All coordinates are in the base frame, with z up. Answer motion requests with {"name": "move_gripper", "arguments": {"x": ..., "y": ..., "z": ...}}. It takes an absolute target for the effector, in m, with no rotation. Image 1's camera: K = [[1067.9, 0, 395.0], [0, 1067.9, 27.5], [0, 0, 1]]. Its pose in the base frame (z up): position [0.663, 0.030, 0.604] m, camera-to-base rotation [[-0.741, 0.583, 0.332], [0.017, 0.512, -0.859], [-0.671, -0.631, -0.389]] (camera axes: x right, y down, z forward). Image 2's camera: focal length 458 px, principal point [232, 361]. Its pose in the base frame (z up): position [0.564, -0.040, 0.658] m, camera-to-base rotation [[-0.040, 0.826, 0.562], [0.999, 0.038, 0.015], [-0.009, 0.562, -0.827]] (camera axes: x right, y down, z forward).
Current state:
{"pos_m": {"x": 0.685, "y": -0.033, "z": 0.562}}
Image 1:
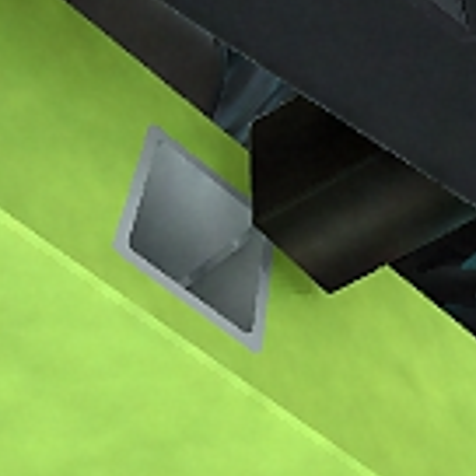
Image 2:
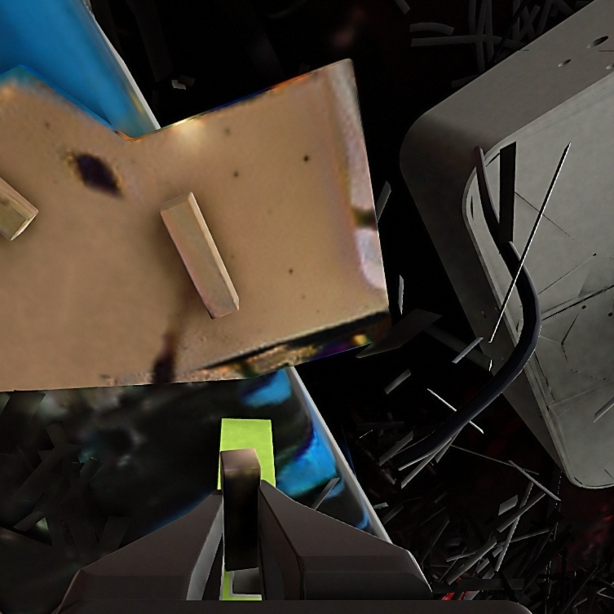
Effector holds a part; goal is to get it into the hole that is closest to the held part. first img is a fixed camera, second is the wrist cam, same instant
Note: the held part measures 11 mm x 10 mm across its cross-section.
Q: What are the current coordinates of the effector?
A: {"x": 0.685, "y": -0.033, "z": 0.562}
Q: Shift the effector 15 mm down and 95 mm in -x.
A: {"name": "move_gripper", "arguments": {"x": 0.590, "y": -0.033, "z": 0.547}}
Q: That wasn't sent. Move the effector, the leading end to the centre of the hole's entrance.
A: {"name": "move_gripper", "arguments": {"x": 0.688, "y": -0.029, "z": 0.567}}
